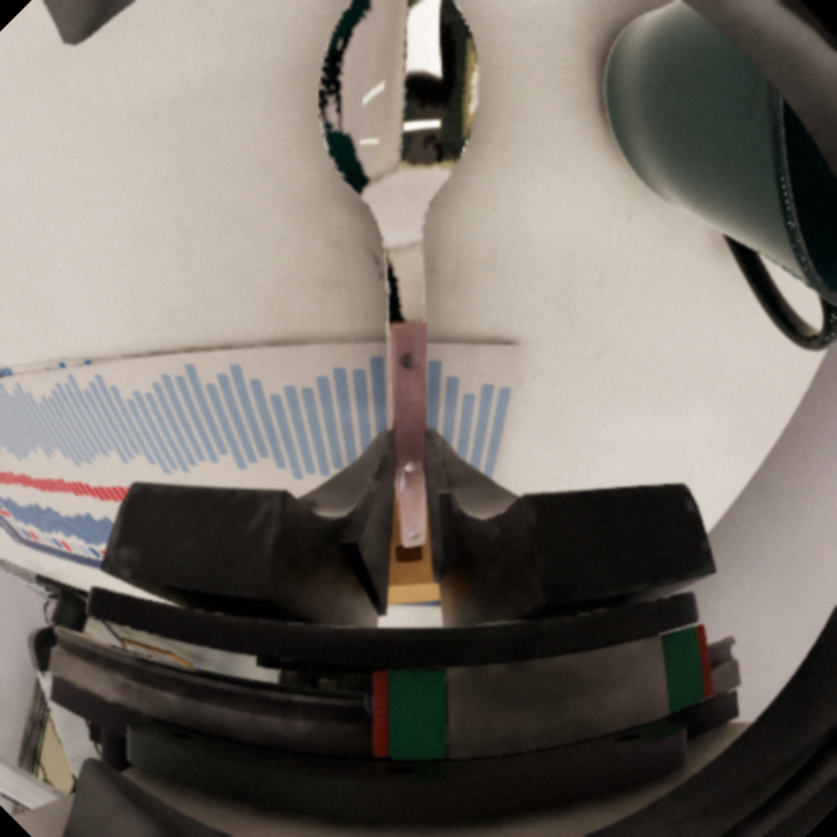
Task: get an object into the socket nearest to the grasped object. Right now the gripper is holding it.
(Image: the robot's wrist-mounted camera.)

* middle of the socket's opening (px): (409, 553)
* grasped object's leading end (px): (412, 542)
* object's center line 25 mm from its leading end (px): (411, 510)
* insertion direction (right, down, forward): [-0.01, 0.76, 0.65]
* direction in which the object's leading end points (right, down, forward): [0.01, 0.79, 0.61]
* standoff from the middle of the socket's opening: 10.4 mm
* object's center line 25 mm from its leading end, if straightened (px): (412, 513)
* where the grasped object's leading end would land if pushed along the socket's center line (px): (412, 552)
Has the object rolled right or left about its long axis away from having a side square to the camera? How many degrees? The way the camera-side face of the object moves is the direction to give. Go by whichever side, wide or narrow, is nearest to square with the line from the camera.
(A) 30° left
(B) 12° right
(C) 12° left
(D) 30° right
B
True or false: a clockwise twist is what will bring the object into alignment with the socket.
True
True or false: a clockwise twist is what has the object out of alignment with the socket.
False
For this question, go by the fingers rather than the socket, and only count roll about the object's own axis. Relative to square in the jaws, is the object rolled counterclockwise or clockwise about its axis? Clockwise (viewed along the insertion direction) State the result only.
counterclockwise
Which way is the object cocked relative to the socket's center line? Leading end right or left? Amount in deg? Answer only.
1° right
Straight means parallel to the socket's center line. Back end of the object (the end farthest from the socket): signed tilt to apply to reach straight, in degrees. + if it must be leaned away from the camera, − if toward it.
-3°
